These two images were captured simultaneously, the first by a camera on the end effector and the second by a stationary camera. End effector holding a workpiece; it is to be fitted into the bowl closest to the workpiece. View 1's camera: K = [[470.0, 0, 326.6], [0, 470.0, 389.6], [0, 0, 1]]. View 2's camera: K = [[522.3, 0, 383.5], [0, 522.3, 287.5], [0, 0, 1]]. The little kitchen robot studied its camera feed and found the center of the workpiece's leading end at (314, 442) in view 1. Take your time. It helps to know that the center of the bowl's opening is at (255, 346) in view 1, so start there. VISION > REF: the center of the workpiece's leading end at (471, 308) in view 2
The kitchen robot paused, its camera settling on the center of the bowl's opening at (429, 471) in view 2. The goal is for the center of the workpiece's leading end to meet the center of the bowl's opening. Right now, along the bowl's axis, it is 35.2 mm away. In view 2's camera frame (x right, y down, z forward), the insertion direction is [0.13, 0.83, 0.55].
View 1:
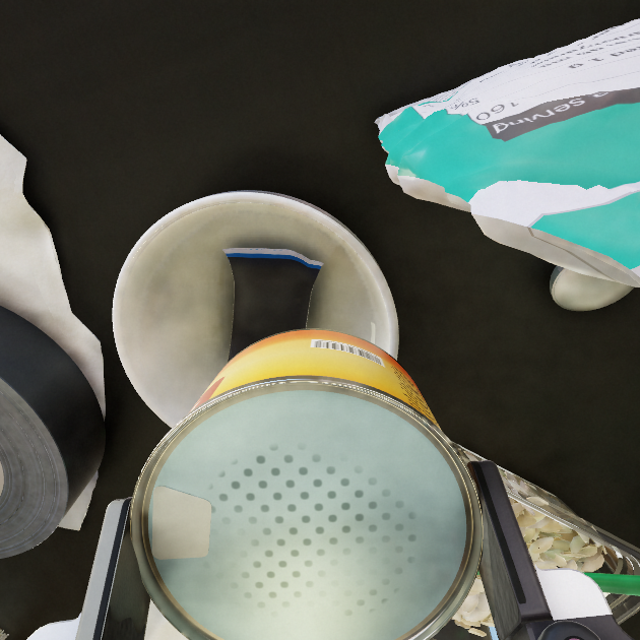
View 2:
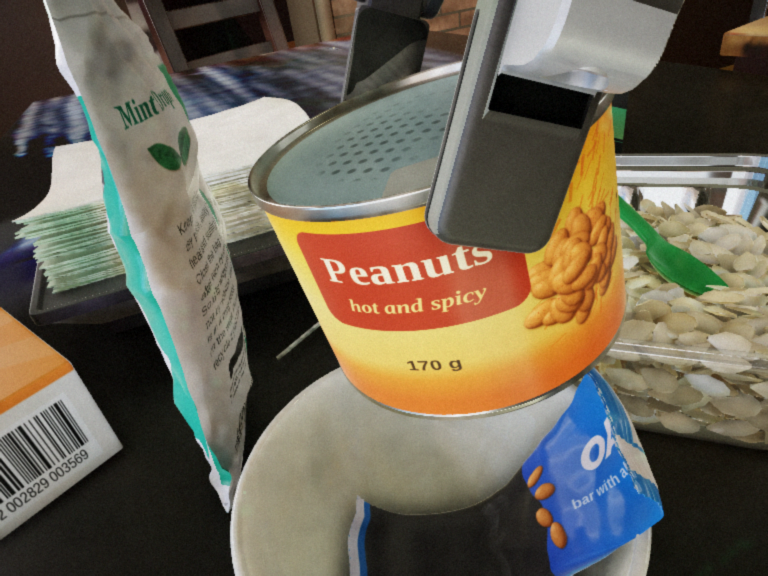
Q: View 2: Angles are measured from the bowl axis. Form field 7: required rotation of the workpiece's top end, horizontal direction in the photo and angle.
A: Right, 10°
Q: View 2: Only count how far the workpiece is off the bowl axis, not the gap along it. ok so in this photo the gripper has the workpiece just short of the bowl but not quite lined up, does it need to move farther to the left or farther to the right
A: farther to the left
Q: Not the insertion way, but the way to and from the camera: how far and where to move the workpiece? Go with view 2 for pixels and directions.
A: 30 mm closer to the camera
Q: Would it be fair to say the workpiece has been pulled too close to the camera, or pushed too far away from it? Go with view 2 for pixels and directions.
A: pushed
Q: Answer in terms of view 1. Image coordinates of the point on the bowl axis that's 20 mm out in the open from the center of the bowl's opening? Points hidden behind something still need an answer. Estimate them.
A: (246, 368)
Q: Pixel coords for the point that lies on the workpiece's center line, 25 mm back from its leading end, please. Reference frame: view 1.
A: (311, 477)
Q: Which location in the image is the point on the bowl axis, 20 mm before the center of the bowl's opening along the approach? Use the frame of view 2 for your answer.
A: (422, 424)
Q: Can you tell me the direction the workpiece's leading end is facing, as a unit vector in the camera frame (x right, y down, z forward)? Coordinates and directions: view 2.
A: [0.30, 0.79, 0.53]
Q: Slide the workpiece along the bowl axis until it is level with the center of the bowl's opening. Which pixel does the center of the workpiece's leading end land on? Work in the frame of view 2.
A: (475, 393)
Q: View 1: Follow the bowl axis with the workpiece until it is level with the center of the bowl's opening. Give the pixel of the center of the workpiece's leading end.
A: (318, 395)
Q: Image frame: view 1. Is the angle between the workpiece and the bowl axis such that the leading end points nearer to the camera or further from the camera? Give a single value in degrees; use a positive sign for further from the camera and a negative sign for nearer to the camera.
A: 10
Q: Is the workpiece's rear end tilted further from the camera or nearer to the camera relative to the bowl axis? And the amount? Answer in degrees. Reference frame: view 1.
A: 10° nearer
